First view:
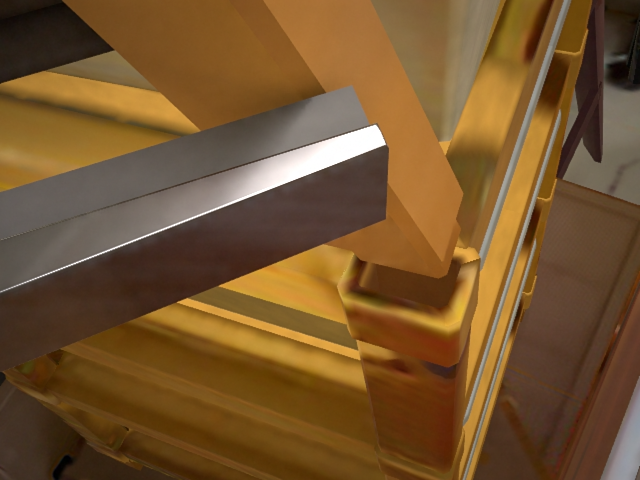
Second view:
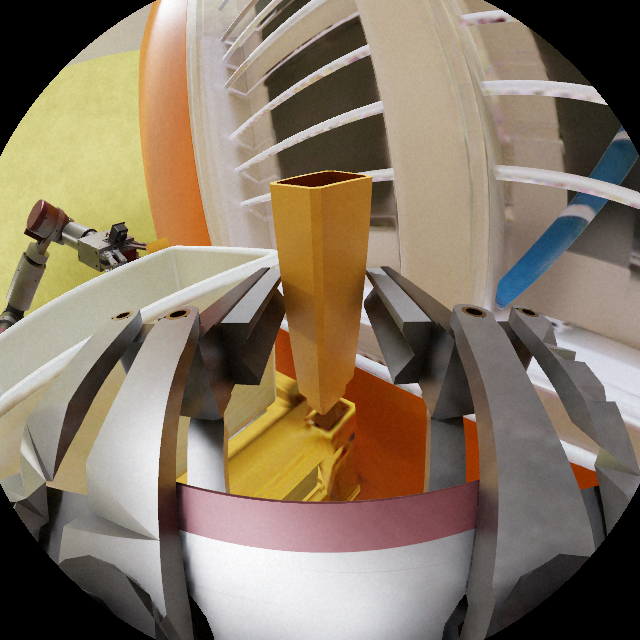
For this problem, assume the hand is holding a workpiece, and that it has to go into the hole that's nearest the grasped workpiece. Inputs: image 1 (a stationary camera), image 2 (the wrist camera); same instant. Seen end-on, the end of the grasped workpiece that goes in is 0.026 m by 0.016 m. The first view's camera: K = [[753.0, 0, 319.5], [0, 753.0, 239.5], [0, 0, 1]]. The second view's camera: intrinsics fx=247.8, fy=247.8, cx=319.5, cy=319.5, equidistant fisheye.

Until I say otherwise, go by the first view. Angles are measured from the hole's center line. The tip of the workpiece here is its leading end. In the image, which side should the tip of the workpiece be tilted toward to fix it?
Left

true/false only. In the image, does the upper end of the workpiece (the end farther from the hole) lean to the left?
true

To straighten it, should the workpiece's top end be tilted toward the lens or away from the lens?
Away from the lens, 11 degrees.

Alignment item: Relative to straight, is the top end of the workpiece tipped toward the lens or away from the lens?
The top end is tipped 11° toward the lens.
